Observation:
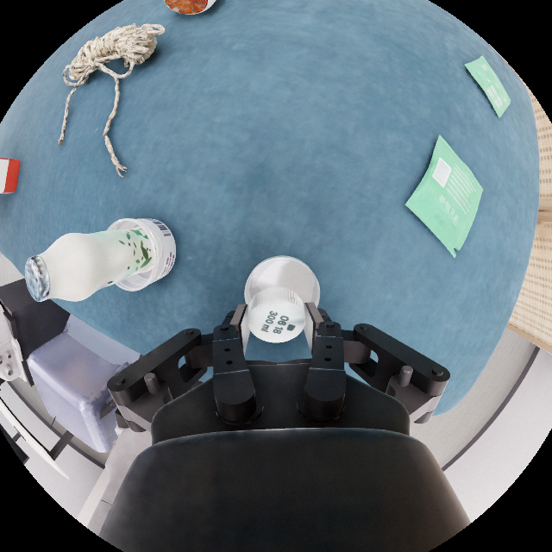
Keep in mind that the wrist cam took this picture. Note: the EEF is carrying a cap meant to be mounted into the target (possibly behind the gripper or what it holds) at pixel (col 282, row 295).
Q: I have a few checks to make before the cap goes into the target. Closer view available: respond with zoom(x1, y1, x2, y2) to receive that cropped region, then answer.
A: zoom(200, 230, 360, 390)
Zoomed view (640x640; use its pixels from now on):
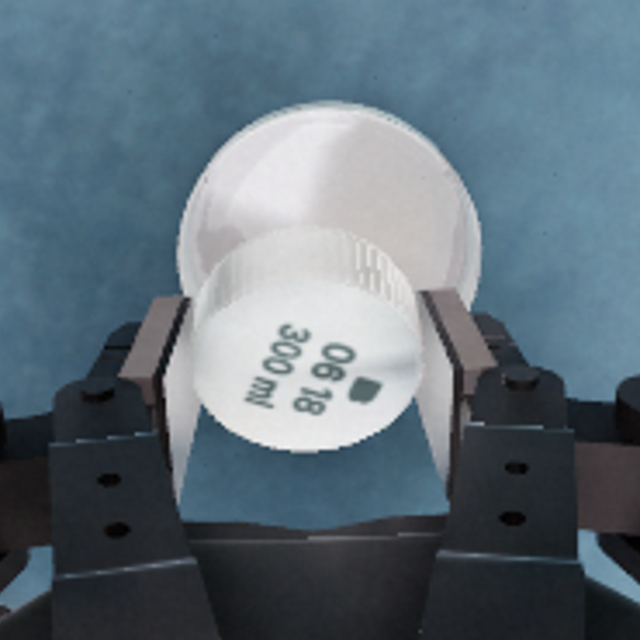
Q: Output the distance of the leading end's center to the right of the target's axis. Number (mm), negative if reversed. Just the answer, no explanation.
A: -5.0
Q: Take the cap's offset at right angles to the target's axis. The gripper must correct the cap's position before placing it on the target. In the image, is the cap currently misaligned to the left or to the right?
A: To the left
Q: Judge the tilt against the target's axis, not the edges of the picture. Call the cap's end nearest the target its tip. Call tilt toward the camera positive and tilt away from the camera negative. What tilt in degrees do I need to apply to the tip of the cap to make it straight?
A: -16°
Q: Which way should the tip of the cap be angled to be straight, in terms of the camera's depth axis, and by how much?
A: Away from the camera, 16°
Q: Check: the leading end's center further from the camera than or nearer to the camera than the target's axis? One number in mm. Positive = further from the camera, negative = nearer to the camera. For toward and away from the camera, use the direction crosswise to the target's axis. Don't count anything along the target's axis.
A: +6.3
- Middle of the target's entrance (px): (330,261)
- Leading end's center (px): (305,313)
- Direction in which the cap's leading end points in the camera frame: [-0.02, -0.49, 0.87]
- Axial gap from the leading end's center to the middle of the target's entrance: 11.0 mm
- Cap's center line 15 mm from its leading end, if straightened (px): (305,345)
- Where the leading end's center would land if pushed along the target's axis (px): (305,292)
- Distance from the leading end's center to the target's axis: 8.1 mm
